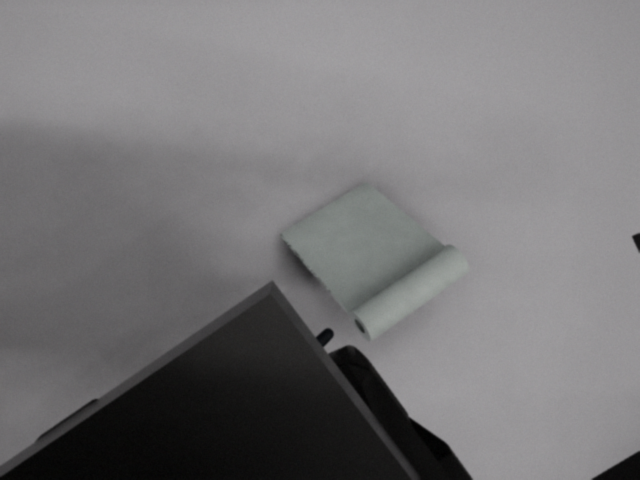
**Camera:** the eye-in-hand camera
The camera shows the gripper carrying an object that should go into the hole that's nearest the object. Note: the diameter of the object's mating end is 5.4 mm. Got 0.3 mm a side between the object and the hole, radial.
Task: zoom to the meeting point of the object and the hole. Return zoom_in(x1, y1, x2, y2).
zoom_in(300, 260, 400, 360)
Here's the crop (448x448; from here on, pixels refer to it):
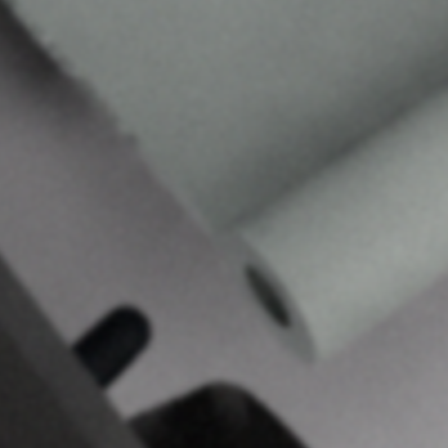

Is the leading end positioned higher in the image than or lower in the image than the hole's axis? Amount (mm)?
higher, 4.3 mm

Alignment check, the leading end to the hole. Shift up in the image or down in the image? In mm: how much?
down, 4.3 mm

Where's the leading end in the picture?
[143, 314]

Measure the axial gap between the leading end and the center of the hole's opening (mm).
10.3 mm

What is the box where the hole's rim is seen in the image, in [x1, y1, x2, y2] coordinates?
[244, 264, 289, 327]

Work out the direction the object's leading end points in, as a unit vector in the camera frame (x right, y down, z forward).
[0.72, -0.64, 0.27]

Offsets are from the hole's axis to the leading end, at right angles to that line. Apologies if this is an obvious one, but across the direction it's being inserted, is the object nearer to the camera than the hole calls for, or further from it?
nearer

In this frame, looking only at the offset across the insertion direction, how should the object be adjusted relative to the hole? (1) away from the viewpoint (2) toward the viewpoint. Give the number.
1

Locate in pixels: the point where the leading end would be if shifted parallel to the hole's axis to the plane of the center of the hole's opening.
[248, 243]

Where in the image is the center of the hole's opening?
[267, 296]
